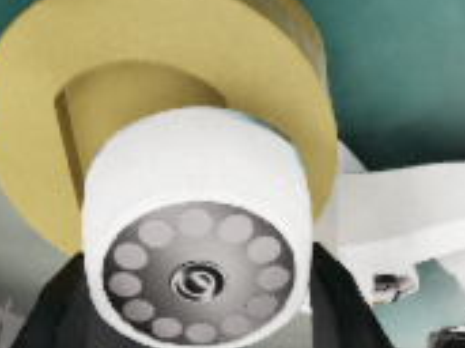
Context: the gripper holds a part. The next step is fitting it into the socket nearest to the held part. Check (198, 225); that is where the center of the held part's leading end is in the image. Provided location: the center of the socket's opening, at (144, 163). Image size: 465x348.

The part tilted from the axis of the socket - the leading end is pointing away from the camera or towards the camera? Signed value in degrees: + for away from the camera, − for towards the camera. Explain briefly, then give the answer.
Leading end at (198, 225)
20 mm back along its center line: (198, 263)
If it were straight, that would be at (188, 270)
The difference has a component of 8.6 px towards the camera
At about 2.31 px/mm, that's 8.6 / 2.31 = 3.7 mm
Its rear end leans asin(3.7 / 20) = 11° that way, so its leading end points away from the camera
Answer: 11

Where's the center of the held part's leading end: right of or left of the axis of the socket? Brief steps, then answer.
Leading end at (198, 225), socket at (144, 163)
Gap along the axis ≈ 27.1 mm
Pushed straight in, it lands at (209, 176)
Its miss has a component of 65.5 px right
Scale that way ≈ 2.71 px/mm
Offset = 65.5 / 2.71 = 24.2 mm
Answer: right

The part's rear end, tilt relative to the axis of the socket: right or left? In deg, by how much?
right, 6°

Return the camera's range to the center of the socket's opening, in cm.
18.0 cm

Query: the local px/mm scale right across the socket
2.7
